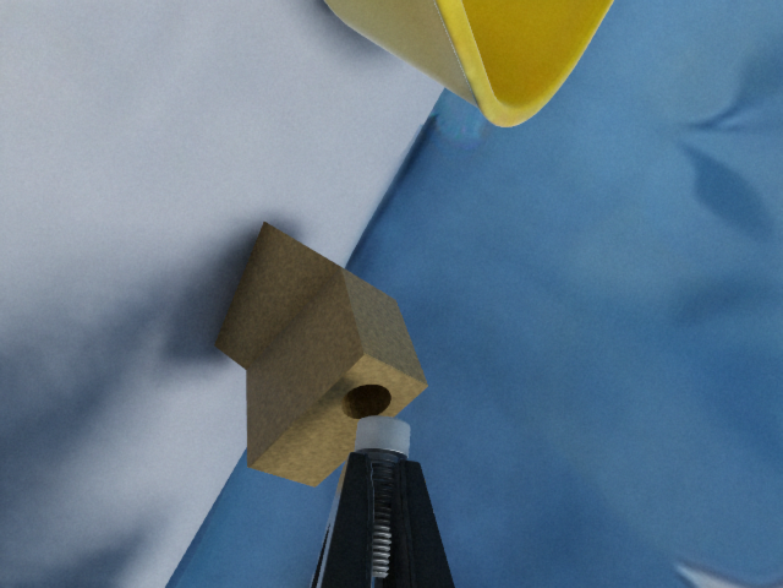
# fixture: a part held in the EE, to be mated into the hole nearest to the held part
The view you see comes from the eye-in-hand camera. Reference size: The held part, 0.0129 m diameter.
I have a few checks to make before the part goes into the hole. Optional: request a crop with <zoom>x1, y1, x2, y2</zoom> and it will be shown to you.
<zoom>240, 290, 530, 580</zoom>
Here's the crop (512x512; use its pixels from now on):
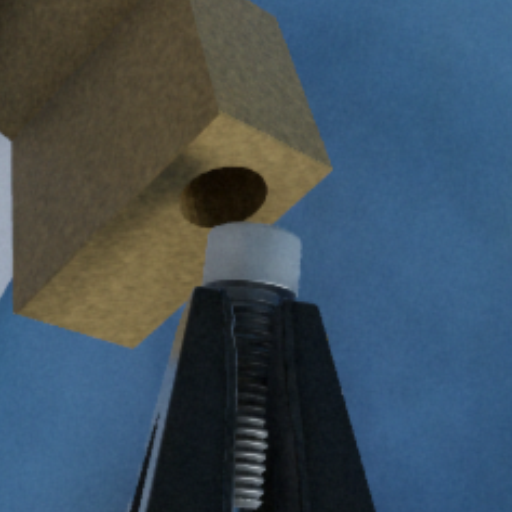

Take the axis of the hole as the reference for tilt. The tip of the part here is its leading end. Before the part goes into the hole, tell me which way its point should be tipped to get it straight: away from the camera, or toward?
Away

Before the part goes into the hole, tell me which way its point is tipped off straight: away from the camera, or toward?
Toward

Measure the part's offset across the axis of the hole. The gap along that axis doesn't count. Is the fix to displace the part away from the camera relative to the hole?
Yes

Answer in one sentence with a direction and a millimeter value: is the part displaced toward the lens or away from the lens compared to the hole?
It is displaced 6.5 mm toward the lens.

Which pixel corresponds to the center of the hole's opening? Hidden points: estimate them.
(223, 198)

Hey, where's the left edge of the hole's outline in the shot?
(179, 210)

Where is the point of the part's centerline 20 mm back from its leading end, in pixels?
(240, 389)

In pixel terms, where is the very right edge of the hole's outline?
(267, 186)

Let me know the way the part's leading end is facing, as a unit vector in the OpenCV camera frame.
[0.09, -0.86, 0.51]

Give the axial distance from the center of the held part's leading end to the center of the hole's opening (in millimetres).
13.3 mm

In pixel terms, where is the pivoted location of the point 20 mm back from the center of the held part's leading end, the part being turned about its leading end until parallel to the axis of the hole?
(290, 364)

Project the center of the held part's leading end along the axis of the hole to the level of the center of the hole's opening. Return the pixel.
(236, 164)
